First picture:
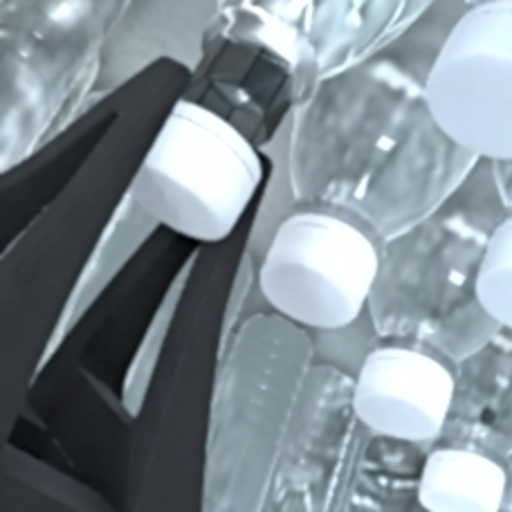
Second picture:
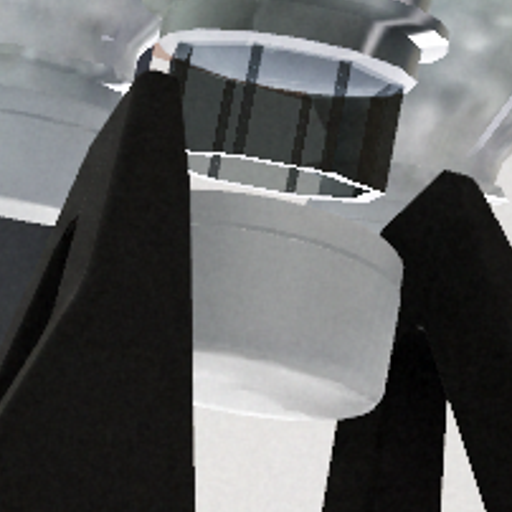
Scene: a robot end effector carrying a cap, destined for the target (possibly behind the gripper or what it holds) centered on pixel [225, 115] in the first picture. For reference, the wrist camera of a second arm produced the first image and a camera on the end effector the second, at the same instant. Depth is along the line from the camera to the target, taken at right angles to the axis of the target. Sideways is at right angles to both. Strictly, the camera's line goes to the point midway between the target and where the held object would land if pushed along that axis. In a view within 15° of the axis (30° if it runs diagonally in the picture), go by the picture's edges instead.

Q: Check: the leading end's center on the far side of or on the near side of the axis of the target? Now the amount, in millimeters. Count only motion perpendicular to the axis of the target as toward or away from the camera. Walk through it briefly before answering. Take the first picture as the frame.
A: The first picture: leading end at x=207, y=142, target at x=225, y=115
The second picture: leading end at x=254, y=241, target at x=265, y=177
Let g be the gap along the axis, d the offset away from the first picture's camera, and s the offset to the right in the first picture
s ≈ -0.4 mm
In the first picture it looks 6.3 mm out along the axis: 0.83 g + 0.56 d = 6.3
In the second picture it looks 6.3 mm out along the axis: 0.99 g - 0.13 d + 0.03 s = 6.3
Solving: g = 6.6 mm, d = 1.5 mm
Answer: 1.5 mm to the far side
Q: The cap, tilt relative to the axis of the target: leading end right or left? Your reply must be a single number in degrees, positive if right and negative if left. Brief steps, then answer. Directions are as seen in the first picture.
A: Leading end at x=207, y=142
10 mm back along its center line: x=181, y=185
If it were straight, that would be at x=185, y=182
The difference has a component of 2.0 px left
At about 4.51 px/mm, that's 2.0 / 4.51 = 0.4 mm
Its tail end leans asin(0.4 / 10) = 2° that way, so its leading end points right
Answer: 2
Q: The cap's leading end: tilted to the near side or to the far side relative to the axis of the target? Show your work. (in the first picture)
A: If it were straight, the cap would be seen about 58° from end-on
It's seen about 69° from end-on
Its tail end leans 69 - 58 = 11° to the far side, so its leading end points to the near side
Answer: near side
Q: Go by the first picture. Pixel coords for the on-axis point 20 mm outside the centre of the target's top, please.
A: x=181, y=193
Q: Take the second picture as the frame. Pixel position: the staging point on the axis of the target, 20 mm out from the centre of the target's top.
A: x=227, y=379
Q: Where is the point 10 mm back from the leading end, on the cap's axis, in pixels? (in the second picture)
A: x=236, y=341
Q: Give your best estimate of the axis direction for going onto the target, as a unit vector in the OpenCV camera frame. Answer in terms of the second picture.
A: [0.19, -0.98, 0.05]
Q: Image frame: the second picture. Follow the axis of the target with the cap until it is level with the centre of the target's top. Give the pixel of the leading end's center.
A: x=266, y=174
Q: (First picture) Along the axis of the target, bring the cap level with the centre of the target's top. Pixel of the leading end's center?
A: x=221, y=118
